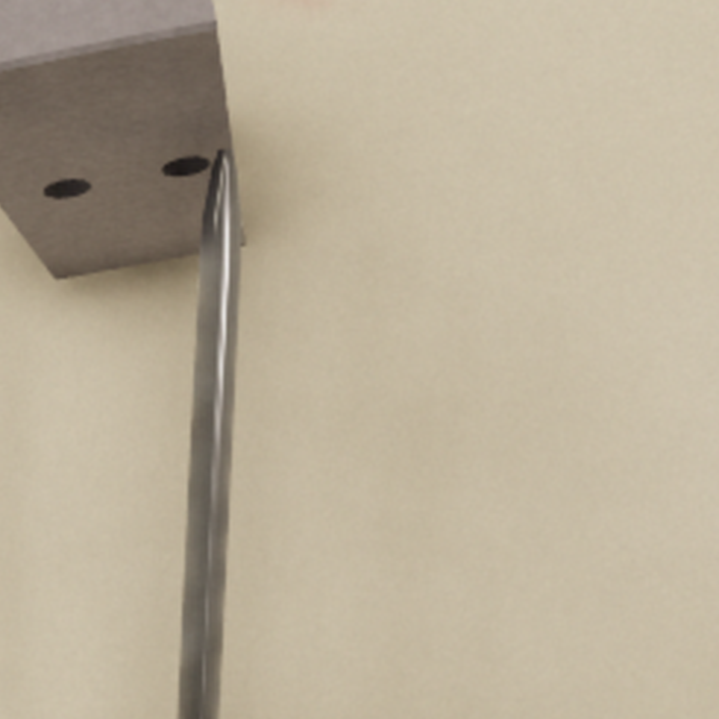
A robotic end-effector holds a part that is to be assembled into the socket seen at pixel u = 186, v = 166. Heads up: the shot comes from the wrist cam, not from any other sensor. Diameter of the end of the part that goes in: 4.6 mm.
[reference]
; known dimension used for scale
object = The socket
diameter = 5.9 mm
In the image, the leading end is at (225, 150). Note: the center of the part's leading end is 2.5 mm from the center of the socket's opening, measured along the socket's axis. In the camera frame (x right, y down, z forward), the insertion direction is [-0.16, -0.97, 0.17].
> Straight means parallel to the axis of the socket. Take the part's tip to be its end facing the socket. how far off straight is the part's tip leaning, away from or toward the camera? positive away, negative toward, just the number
-6°
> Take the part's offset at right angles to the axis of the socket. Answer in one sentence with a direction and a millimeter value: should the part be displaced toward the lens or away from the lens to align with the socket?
It should be displaced 8.8 mm away from the lens.
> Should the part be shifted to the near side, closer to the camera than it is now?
No
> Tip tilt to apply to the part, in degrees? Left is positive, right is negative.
+12°
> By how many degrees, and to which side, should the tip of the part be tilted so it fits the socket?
12° to the left
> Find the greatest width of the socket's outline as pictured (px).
50 px
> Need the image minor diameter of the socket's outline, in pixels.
19 px
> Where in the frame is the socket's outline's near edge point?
(184, 157)
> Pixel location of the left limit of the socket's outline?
(161, 171)
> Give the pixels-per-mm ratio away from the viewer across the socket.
3.1
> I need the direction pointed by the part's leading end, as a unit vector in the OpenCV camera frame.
[0.05, -1.00, 0.07]
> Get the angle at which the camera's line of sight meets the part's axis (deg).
73°
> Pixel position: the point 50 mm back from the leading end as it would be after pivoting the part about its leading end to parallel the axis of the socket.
(304, 603)
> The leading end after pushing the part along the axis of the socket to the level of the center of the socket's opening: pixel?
(221, 130)
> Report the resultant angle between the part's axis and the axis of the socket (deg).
13°
